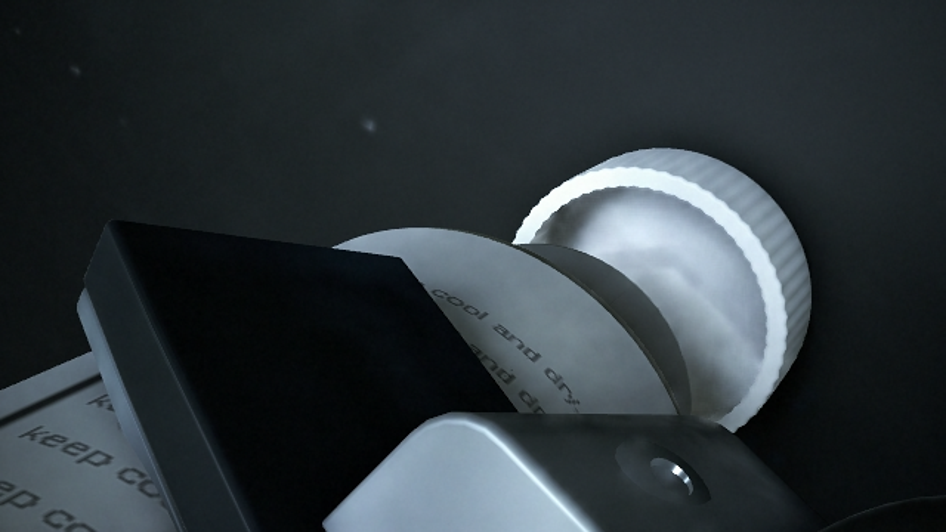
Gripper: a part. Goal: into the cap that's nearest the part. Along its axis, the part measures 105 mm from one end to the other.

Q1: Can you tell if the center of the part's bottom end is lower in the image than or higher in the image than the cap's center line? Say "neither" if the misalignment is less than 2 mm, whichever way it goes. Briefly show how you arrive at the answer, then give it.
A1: Leading end at x=546, y=386, cap at x=635, y=314
Gap along the axis ≈ 21.0 mm
Pushed straight in, it lands at x=614, y=329
Its miss has a component of 18.2 px down in the image
Scale that way ≈ 7.03 px/mm
Offset = 18.2 / 7.03 = 2.6 mm
=> lower

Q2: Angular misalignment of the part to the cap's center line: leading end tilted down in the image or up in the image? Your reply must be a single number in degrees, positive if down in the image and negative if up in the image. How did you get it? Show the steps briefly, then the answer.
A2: Leading end at x=546, y=386
10 mm back along its center line: x=513, y=416
If it were straight, that would be at x=507, y=419
The difference has a component of 3.6 px up in the image
At about 8.17 px/mm, that's 3.6 / 8.17 = 0.4 mm
Its tail end leans asin(0.4 / 10) = 2° that way, so its leading end points down in the image
=> 2

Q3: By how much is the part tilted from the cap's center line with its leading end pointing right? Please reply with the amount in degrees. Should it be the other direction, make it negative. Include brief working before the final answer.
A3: Leading end at x=546, y=386
10 mm back along its center line: x=513, y=416
If it were straight, that would be at x=507, y=419
The difference has a component of 5.6 px right
At about 8.25 px/mm, that's 5.6 / 8.25 = 0.7 mm
Its tail end leans asin(0.7 / 10) = 4° that way, so its leading end points left
=> -4
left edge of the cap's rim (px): x=516, y=292
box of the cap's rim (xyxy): [517, 186, 767, 437]
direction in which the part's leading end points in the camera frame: [0.42, -0.24, 0.87]
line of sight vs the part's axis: 30 degrees
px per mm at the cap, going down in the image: 7.1
